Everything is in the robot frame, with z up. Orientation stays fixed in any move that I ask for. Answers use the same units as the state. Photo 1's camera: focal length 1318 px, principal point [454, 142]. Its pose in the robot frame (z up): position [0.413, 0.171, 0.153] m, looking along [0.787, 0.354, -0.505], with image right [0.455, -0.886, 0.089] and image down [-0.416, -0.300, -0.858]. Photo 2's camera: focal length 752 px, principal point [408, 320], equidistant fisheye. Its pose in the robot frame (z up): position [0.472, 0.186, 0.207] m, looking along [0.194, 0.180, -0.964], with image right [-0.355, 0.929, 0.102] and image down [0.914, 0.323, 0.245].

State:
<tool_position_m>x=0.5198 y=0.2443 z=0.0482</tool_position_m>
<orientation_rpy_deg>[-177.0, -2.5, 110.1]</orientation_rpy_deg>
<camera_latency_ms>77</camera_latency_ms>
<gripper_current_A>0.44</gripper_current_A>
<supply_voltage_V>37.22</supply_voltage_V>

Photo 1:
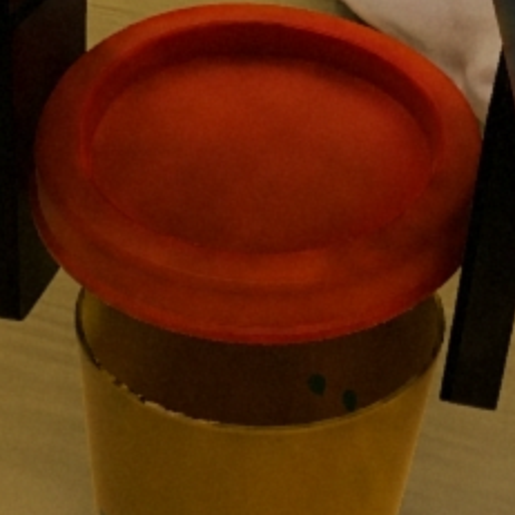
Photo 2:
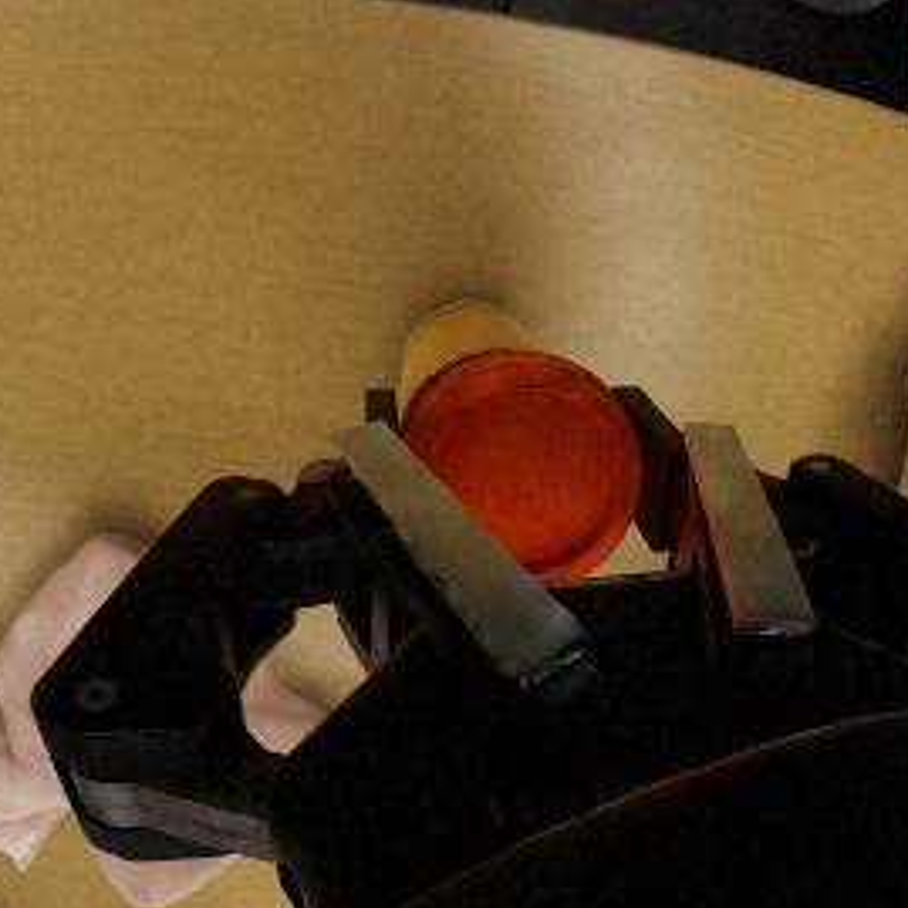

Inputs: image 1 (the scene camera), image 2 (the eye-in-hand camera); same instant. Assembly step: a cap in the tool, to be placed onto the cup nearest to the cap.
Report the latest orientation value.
[-177.0, -2.5, 110.1]
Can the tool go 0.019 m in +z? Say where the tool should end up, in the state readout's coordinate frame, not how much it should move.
x=0.5198 y=0.2443 z=0.0672
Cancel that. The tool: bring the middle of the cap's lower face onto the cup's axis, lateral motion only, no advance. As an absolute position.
x=0.5202 y=0.2445 z=0.0482
